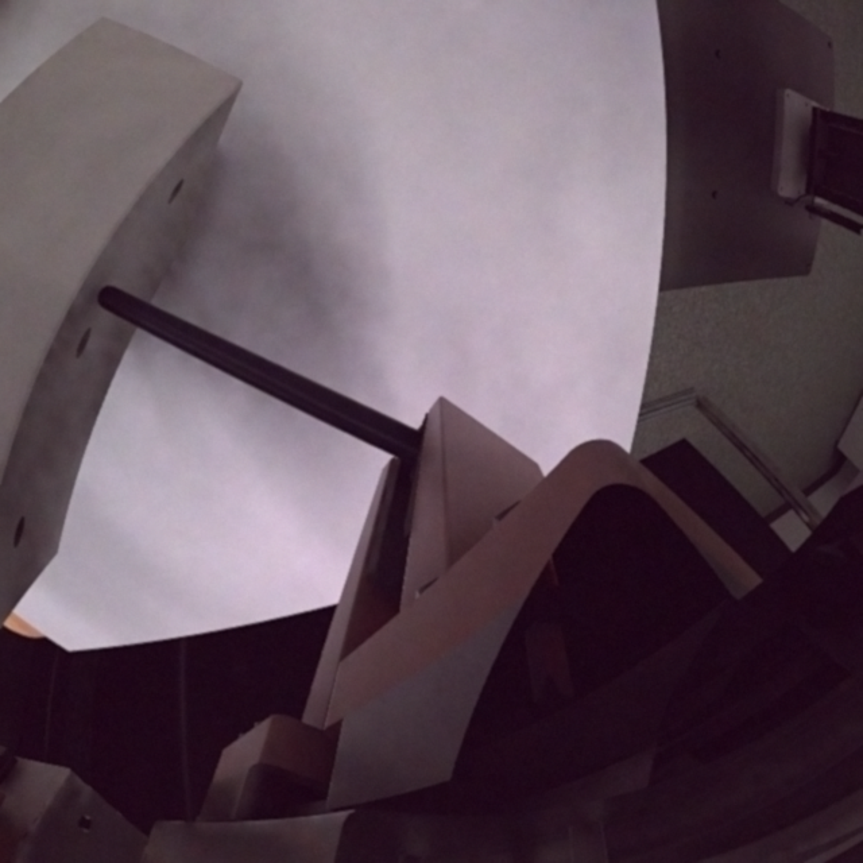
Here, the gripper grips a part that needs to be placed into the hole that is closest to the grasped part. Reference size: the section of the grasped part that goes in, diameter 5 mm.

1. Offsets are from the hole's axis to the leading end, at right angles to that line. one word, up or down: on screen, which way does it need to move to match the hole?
down

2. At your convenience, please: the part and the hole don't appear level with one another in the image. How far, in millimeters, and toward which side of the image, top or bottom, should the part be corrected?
Toward the bottom, 9 mm

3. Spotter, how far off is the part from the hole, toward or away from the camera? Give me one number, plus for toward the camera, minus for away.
+6 mm

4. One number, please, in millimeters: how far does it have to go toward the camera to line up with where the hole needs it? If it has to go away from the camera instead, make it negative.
-6 mm

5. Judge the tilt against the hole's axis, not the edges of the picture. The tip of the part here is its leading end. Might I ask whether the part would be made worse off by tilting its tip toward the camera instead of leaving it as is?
No

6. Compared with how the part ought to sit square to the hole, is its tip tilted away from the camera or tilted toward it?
Away from the camera
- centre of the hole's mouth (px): (83, 342)
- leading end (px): (99, 292)
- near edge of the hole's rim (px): (79, 342)
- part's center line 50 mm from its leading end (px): (344, 413)
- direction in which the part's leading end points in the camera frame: [-0.79, -0.40, -0.47]
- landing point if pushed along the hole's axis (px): (98, 292)
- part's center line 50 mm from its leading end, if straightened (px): (338, 408)
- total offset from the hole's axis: 11 mm
